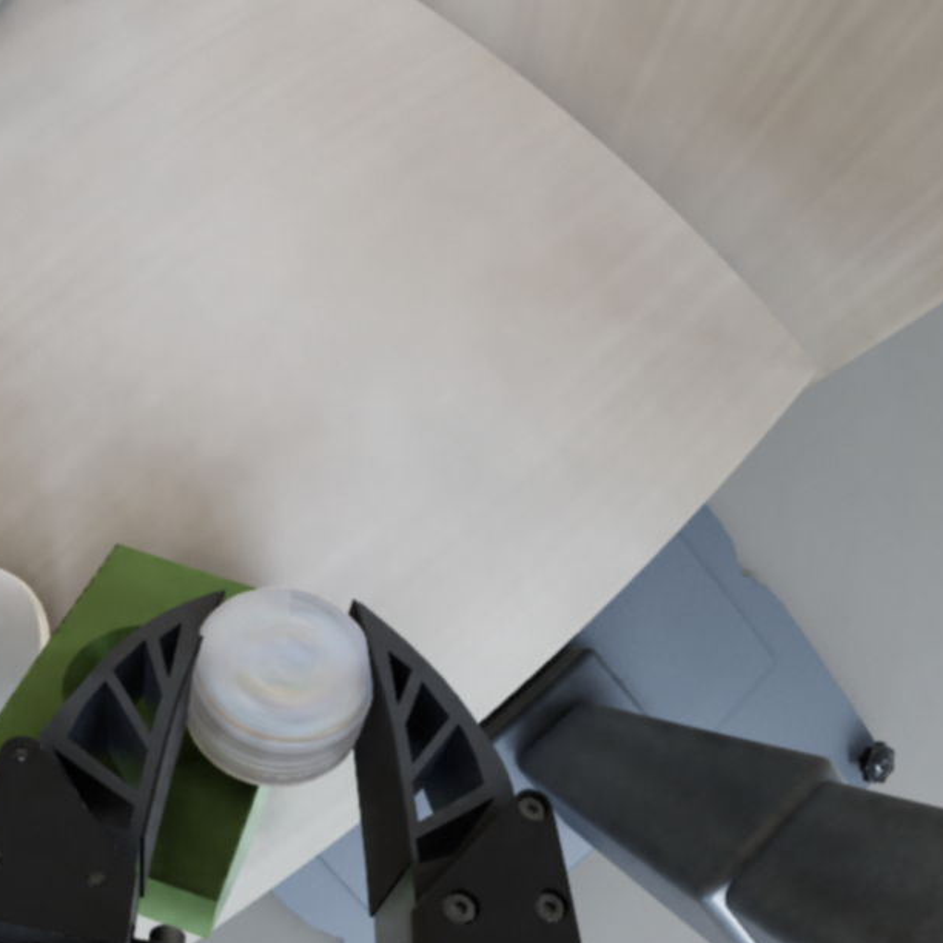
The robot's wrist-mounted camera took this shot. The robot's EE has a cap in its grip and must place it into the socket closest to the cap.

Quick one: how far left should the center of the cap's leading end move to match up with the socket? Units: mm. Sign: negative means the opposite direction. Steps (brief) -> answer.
Leading end at (273, 705), socket at (152, 691)
Gap along the axis ≈ 10.9 mm
Pushed straight in, it lands at (266, 732)
Its miss has a component of 119.3 px right
Scale that way ≈ 4.16 px/mm
Offset = 119.3 / 4.16 = 28.7 mm
=> 28.7
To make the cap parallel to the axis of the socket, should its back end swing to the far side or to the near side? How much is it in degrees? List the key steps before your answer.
If it were straight, the cap would be seen about 38° from end-on
It's seen about 28° from end-on
Its back end leans 38 - 28 = 10° to the near side, so its leading end points to the far side
=> far side, 10 degrees
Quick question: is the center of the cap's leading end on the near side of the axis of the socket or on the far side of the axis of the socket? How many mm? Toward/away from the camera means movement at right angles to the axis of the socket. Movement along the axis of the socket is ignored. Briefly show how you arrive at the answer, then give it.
Leading end at (273, 705), socket at (152, 691)
Gap along the axis ≈ 10.9 mm
Pushed straight in, it lands at (266, 732)
Its miss has a component of 22.8 px to the near side
Scale that way ≈ 3.31 px/mm
Offset = 22.8 / 3.31 = 6.9 mm
=> near side, 6.9 mm
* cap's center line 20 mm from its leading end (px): (286, 661)
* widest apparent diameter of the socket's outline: 181 px
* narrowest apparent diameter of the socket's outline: 143 px
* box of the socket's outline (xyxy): [62, 625, 242, 768]
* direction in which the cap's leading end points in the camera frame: [-0.16, 0.67, 0.72]
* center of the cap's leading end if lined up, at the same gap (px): (153, 663)
